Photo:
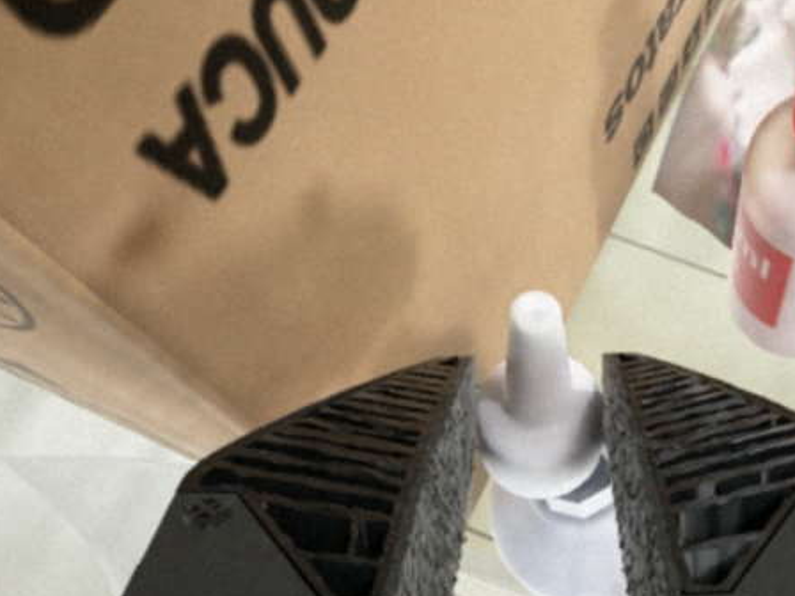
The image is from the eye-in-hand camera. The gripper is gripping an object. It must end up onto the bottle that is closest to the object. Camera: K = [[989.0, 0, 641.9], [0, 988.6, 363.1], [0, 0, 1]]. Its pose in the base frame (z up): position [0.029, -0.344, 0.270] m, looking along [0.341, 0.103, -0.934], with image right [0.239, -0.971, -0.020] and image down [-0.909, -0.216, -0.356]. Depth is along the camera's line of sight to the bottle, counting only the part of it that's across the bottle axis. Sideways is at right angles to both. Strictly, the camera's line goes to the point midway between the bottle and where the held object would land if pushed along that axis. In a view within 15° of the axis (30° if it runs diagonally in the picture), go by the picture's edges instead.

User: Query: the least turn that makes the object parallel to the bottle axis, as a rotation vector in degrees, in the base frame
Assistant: [-4, -7, 0]

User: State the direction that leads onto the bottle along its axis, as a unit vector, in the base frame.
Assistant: [0.00, 0.00, -1.00]

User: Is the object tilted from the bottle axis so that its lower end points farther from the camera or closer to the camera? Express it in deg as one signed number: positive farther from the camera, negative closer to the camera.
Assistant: -3.6

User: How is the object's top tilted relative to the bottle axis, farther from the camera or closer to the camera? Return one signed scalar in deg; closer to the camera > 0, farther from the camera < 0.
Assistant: -3.6

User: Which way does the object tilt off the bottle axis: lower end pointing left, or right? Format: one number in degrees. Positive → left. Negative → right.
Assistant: 7.2

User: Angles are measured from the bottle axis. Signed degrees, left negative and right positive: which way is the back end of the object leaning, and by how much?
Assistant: +7.2°

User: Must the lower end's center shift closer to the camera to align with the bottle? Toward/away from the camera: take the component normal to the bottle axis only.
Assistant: yes

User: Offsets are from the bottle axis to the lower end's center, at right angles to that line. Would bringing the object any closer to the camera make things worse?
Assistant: No

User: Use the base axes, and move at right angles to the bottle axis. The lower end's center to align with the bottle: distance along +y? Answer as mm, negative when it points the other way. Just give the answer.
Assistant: -5

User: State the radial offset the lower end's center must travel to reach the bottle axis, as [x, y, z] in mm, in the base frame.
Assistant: [-0.2, -4.9, 0.0]

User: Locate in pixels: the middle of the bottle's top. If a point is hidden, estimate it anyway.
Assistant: (573, 458)

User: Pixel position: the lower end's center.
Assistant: (541, 442)

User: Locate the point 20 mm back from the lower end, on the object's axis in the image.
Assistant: (538, 388)

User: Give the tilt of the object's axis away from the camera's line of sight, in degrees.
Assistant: 22.1

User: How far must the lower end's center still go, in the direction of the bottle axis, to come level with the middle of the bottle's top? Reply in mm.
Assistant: 5 mm

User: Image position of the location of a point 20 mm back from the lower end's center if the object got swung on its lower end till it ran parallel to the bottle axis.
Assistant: (524, 401)

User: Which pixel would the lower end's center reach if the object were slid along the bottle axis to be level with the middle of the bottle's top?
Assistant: (544, 450)

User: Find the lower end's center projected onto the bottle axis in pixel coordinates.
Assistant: (570, 450)

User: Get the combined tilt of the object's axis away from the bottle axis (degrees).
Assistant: 8.0
